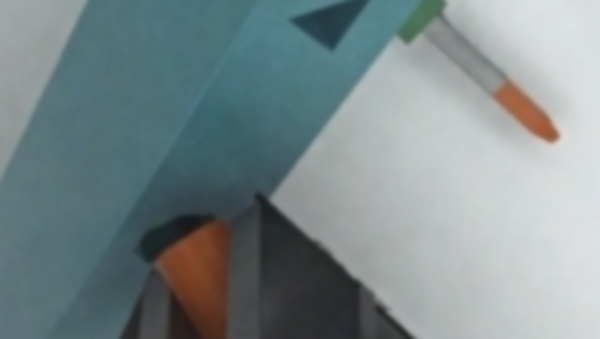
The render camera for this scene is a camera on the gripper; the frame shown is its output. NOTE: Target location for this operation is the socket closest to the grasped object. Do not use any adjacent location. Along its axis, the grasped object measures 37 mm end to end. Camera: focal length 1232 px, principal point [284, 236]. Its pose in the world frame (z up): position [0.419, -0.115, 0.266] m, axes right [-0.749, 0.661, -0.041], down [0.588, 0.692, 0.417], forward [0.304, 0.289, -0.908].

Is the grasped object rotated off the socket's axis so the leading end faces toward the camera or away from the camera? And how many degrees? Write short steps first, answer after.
If it were straight, the grasped object would be seen about 64° from end-on
It's seen about 83° from end-on
Its back end leans 83 - 64 = 19° away from the camera, so its leading end points toward the camera
So: 19° toward
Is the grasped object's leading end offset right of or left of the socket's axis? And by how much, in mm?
1.5 mm right
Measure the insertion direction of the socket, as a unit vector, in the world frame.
[-0.11, -0.69, -0.72]
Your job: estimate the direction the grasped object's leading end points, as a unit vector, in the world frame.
[-0.07, -0.91, -0.40]
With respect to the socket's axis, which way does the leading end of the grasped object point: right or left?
left
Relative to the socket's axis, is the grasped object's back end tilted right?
yes
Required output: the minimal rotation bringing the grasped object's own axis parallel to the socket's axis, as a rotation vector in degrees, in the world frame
[22, 0, -3]
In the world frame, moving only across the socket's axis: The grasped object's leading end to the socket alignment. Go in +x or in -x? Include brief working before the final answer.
Move right ≈ -1.5 mm, along [-0.88, 0.40, -0.25]
Move away from the camera ≈ 6.6 mm, along [0.46, 0.60, -0.65]
x: -1.5 × -0.88 + 6.6 × 0.46 = 4.4 mm
So: +x
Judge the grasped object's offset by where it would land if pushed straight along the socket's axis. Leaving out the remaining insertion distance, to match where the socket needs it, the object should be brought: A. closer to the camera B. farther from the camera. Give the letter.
B
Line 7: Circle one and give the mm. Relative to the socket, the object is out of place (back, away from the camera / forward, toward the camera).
Forward, toward the camera, 6.6 mm
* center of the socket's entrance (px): [178, 238]
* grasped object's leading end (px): [189, 239]
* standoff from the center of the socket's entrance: 4.0 mm
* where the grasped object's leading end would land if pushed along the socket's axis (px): [181, 218]
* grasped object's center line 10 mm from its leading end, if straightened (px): [210, 295]
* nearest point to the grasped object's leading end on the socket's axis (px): [186, 260]
